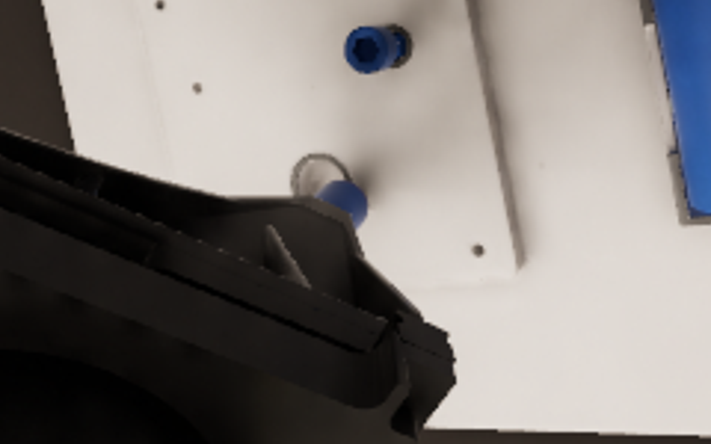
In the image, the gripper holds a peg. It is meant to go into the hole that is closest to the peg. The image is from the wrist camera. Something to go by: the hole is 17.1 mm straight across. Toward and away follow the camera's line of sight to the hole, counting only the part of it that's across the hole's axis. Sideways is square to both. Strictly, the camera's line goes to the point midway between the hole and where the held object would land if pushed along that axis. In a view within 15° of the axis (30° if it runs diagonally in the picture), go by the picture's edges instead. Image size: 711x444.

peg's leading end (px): (343, 204)
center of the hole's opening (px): (321, 187)
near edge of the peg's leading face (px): (364, 193)
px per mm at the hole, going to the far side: 2.8
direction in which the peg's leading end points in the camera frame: [0.32, -0.21, 0.92]
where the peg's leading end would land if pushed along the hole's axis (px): (351, 200)
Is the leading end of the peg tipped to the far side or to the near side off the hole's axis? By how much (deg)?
Unclear from this view: probably between 20 degrees to the near side and 8 degrees to the far side. I'd look again from closer, or from another side.
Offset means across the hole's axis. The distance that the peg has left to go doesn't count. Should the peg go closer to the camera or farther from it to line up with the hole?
Farther
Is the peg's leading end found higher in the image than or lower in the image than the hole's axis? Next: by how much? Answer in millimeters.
lower, 8 mm
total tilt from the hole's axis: 8 degrees
